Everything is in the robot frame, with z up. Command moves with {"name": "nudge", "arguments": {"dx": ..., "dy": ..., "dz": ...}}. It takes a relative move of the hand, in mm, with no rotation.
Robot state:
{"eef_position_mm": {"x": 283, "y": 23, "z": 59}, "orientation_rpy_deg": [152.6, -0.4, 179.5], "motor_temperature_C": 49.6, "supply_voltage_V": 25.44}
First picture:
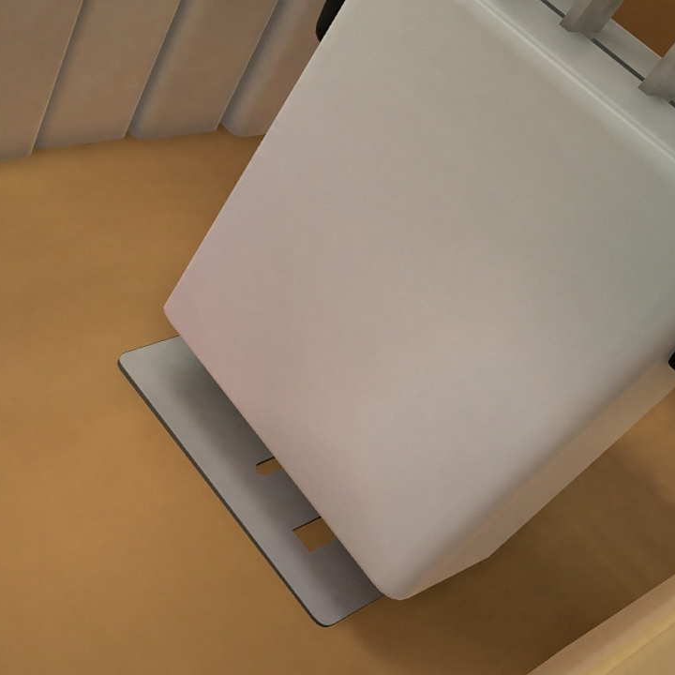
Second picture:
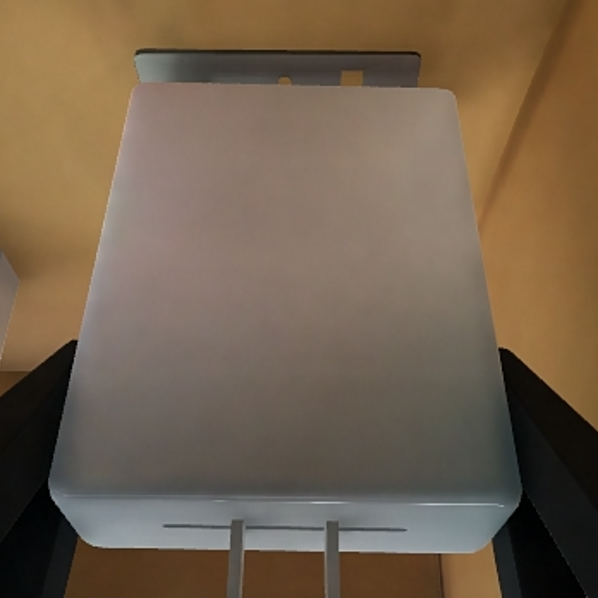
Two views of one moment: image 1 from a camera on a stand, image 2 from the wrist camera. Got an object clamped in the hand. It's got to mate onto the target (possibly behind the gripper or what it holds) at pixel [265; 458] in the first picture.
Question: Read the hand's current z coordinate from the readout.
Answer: 59 mm
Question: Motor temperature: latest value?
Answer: 49.6 C
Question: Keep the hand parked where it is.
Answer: {"name": "nudge", "arguments": {"dx": 0, "dy": 0, "dz": 0}}
